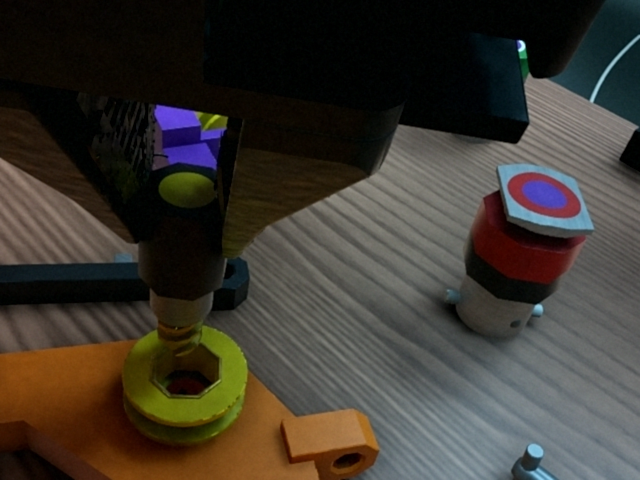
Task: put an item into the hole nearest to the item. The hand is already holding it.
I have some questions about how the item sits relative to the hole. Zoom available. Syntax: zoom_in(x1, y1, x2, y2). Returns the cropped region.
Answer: zoom_in(50, 200, 260, 410)
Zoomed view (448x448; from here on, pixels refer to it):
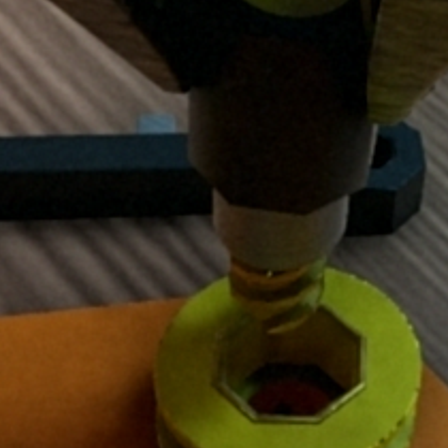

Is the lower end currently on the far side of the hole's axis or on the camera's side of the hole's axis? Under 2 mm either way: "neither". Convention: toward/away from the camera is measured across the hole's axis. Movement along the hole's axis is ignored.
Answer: far side

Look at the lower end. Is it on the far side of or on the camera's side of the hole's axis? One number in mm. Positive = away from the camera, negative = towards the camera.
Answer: 6

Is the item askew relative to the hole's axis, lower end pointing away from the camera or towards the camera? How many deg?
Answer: 0 deg

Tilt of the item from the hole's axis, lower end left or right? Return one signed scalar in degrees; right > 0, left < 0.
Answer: -1
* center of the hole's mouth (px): (290, 358)
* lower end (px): (275, 301)
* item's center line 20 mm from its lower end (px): (281, 195)
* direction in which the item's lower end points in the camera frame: [-0.17, 0.74, 0.65]

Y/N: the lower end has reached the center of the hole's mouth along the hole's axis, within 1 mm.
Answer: no
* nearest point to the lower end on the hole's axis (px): (291, 338)
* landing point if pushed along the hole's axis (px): (274, 321)
